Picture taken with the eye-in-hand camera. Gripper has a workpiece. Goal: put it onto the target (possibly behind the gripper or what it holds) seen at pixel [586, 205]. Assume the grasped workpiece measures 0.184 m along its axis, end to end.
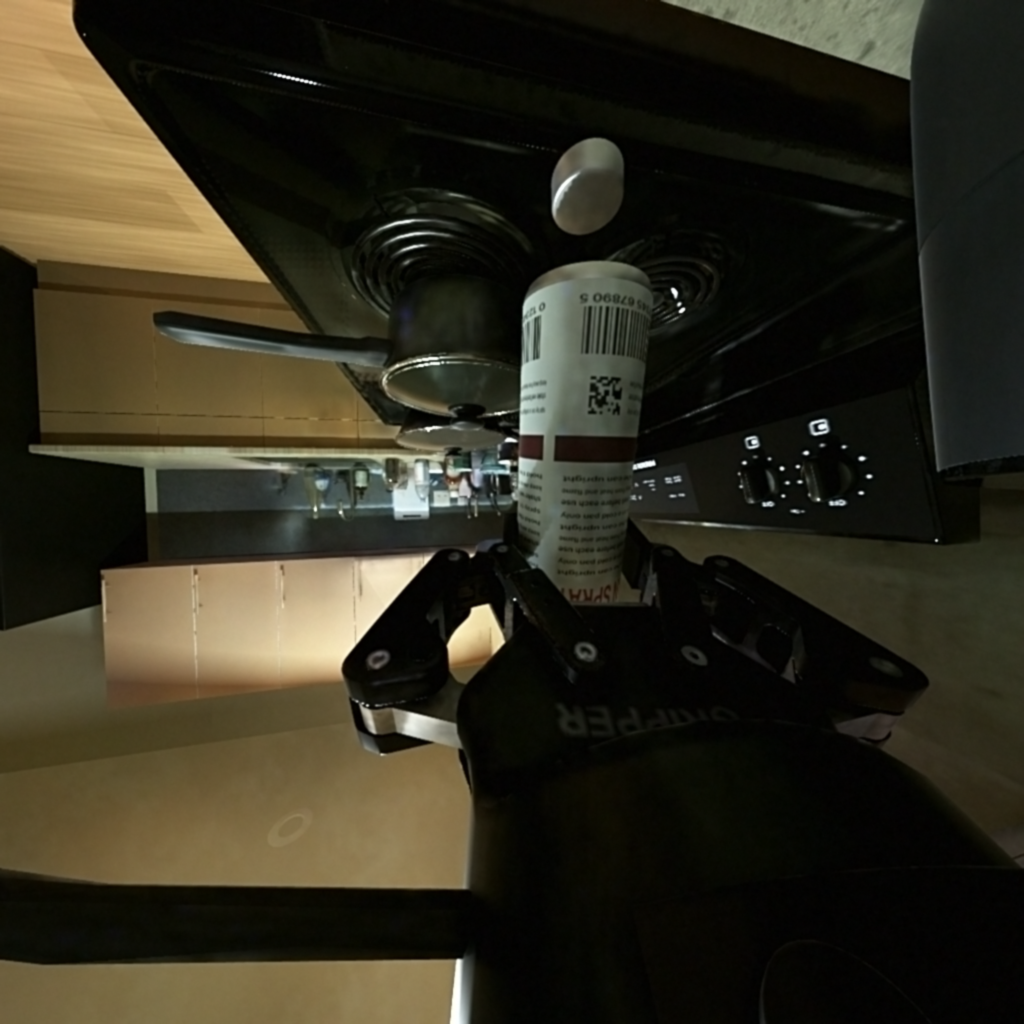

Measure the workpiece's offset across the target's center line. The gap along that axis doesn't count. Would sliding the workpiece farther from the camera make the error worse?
Yes

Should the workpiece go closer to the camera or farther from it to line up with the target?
Closer

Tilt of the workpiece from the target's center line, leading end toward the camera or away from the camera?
toward

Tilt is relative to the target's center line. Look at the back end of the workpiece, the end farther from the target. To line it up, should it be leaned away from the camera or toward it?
Toward it
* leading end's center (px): (586, 292)
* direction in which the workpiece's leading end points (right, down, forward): [0.02, -0.97, -0.24]
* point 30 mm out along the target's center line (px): (588, 286)
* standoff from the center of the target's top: 22.9 mm
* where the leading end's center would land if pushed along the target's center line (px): (585, 237)
